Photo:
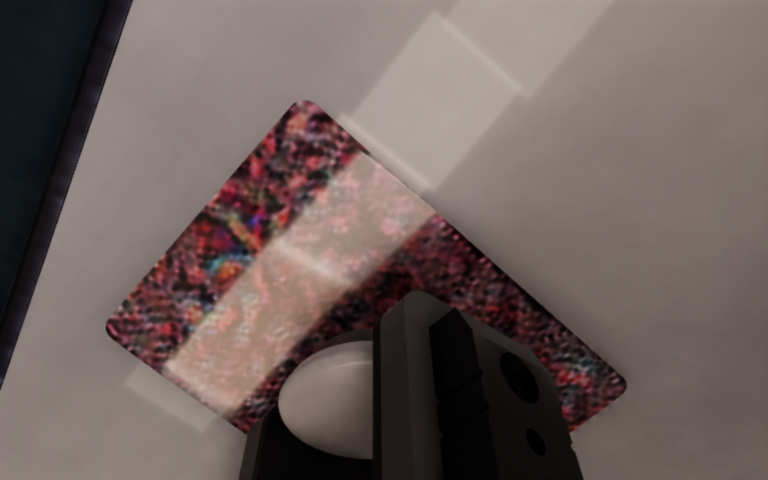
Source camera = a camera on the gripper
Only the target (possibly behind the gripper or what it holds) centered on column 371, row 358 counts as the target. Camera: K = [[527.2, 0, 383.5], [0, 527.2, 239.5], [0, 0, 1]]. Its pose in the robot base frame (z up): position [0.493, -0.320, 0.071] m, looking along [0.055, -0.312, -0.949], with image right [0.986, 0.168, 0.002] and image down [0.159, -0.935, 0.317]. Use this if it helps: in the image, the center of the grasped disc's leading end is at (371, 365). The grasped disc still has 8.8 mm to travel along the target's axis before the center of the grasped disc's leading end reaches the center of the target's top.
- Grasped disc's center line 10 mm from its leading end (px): (370, 420)
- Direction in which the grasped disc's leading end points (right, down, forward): [0.00, -0.65, 0.76]
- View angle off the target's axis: 31 degrees
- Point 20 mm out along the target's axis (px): (369, 429)
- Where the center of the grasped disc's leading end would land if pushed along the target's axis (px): (372, 339)
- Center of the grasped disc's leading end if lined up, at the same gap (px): (370, 386)
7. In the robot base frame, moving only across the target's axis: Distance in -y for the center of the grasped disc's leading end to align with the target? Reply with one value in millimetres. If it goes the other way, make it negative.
3.9
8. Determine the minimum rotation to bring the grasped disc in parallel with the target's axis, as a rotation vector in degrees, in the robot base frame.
[-22, -4, 0]
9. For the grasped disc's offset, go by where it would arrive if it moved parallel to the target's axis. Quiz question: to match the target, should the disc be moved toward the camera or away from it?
Away from it
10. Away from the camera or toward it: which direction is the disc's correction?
Away from the camera.
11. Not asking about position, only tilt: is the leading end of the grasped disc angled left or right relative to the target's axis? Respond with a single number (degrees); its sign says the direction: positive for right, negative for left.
-1
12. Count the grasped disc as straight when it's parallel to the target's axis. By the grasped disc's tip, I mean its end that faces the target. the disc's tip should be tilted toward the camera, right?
no
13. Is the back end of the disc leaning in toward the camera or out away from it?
away
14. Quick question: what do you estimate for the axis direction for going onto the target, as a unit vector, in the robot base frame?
[0.00, 0.00, -1.00]
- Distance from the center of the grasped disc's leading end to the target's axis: 3.9 mm
